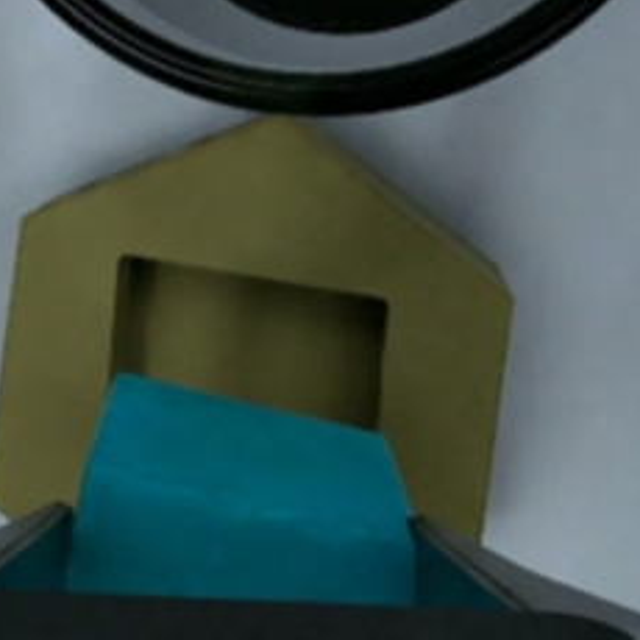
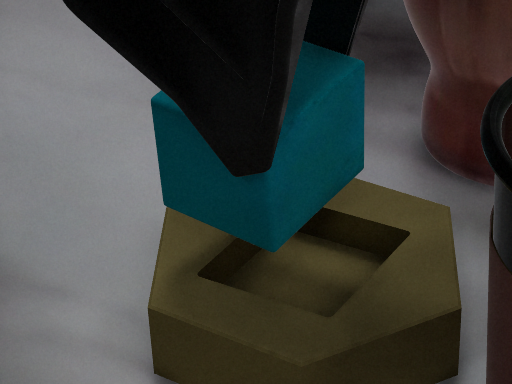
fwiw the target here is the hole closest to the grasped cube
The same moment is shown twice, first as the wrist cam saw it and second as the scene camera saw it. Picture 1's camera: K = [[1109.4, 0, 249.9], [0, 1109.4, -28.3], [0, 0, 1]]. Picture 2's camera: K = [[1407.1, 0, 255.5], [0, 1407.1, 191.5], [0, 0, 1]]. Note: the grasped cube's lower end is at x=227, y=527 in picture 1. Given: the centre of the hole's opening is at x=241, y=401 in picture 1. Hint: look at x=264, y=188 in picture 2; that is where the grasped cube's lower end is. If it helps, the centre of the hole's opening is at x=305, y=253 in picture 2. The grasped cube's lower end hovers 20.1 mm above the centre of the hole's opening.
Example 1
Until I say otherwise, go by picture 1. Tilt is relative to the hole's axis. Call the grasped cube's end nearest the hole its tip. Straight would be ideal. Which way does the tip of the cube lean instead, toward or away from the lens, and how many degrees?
Away from the lens, 4°
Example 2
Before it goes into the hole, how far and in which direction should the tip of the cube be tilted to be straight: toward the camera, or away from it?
4° toward the camera
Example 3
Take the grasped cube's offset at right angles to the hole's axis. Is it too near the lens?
No
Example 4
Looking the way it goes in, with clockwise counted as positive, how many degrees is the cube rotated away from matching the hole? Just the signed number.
+6
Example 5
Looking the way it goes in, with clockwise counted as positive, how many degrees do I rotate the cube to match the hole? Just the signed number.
-6
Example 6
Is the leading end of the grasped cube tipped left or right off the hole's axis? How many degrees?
8° left
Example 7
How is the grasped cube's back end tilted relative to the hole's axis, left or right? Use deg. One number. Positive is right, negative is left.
8
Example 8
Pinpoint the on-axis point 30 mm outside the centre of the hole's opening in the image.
x=217, y=474
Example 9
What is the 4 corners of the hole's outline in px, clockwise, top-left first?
x=120, y=253, x=400, y=300, x=366, y=555, x=86, y=500
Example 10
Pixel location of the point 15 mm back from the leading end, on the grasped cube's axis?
x=229, y=574
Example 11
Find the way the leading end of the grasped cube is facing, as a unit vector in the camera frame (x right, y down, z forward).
[-0.04, 0.05, 1.00]
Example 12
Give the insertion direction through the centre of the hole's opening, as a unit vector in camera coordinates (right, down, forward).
[0.11, 0.03, 0.99]
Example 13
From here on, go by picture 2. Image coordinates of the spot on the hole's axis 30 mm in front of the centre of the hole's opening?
x=303, y=167
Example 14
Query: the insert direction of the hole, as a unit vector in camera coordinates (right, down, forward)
[0.04, 0.84, 0.55]
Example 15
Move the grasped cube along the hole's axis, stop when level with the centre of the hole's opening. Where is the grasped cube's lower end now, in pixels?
x=266, y=244
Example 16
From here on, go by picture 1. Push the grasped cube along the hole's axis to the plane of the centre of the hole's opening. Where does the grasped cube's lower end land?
x=242, y=473
